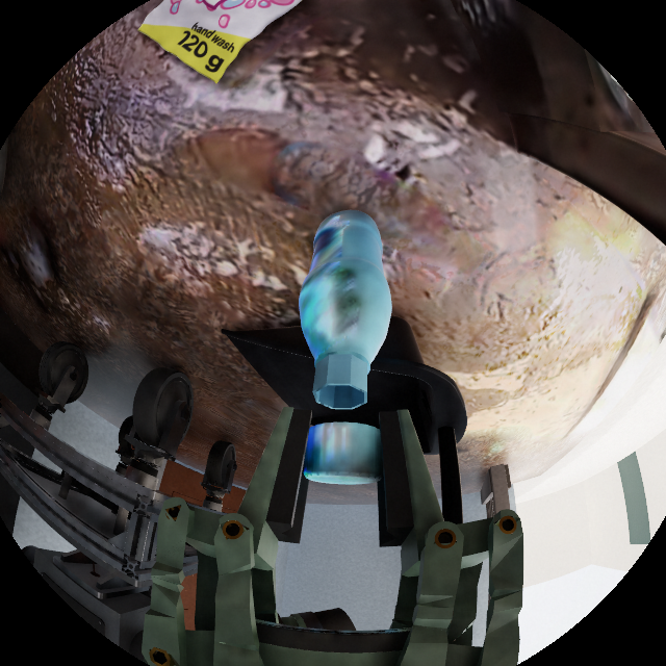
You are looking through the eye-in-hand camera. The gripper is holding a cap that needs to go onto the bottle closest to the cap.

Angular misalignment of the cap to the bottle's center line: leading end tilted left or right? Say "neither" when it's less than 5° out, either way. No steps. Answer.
neither

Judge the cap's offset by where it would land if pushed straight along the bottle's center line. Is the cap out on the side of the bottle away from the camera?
No

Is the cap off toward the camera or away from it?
toward

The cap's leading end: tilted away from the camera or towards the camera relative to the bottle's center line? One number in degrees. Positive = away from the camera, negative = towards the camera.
-3.6

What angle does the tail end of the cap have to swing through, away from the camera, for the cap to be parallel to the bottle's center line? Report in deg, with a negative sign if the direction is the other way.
-3.6

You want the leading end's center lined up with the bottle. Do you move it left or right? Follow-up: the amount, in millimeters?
Left, 3 mm

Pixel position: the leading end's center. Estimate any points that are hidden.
(344, 434)

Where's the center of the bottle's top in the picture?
(340, 397)

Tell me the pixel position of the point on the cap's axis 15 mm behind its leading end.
(343, 469)

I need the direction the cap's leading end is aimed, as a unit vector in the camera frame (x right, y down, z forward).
[0.05, -0.77, 0.63]

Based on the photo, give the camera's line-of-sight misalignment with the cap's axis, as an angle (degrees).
72.9°

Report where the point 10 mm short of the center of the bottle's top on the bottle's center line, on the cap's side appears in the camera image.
(339, 416)

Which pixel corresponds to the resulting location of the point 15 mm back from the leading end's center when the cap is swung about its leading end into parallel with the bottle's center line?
(342, 468)

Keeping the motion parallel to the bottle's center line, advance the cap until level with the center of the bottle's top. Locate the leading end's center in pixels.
(346, 394)
